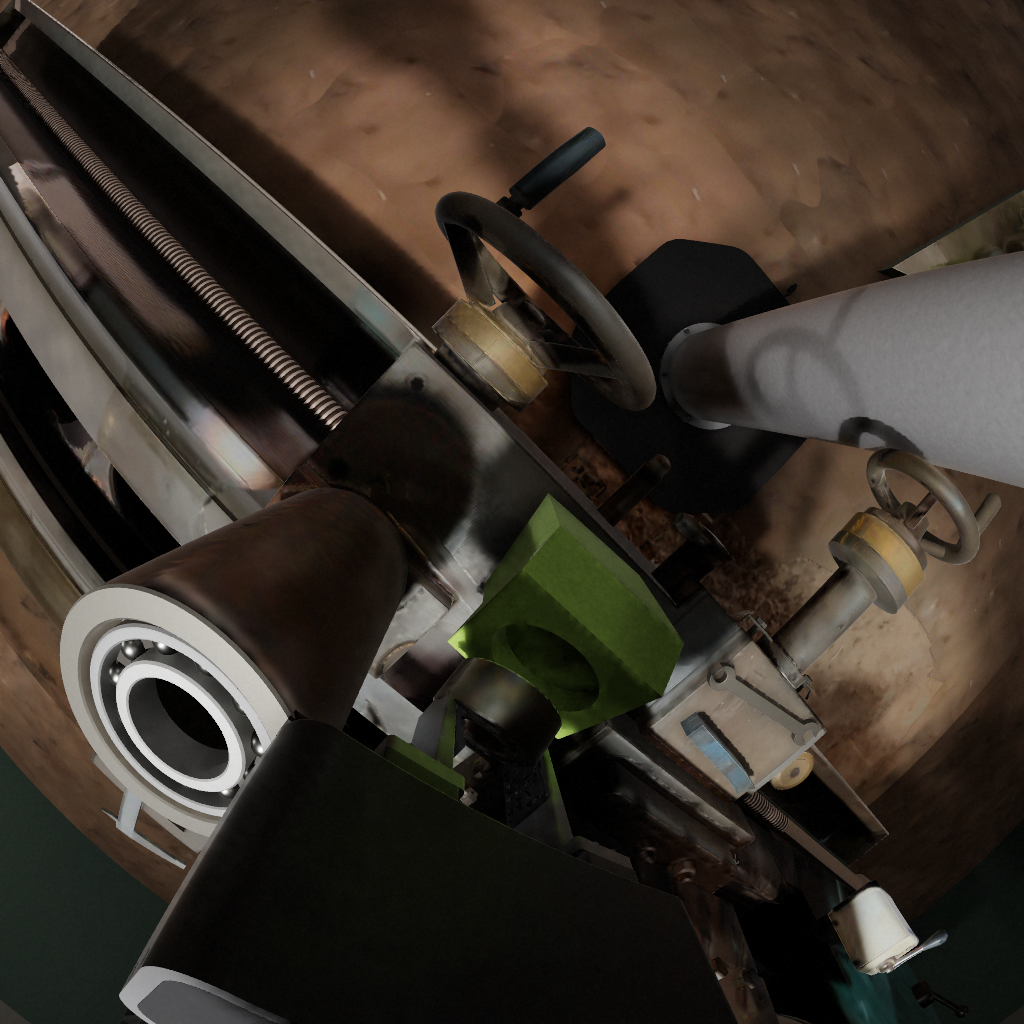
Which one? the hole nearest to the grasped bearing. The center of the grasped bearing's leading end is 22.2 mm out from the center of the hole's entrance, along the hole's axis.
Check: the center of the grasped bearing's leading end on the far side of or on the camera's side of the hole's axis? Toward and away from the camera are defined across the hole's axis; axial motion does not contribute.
camera's side
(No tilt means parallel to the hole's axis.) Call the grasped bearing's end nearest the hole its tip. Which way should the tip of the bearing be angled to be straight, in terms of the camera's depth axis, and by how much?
Away from the camera, 10°
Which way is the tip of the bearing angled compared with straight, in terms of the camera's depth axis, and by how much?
Toward the camera, 10°
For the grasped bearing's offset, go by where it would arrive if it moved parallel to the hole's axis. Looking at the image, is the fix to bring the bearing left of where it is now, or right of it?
The fix is to bring it right.
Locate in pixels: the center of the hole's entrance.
(542, 670)
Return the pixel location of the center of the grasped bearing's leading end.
(511, 695)
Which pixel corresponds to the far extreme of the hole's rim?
(524, 695)
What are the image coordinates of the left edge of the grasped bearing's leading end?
(462, 661)
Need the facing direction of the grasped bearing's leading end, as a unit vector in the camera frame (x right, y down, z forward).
[0.54, -0.60, 0.59]
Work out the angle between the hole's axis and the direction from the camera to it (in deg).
56°
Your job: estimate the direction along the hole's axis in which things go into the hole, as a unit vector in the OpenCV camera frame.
[0.51, -0.49, 0.71]
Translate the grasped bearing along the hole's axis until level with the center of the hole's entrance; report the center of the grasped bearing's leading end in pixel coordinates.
(536, 660)
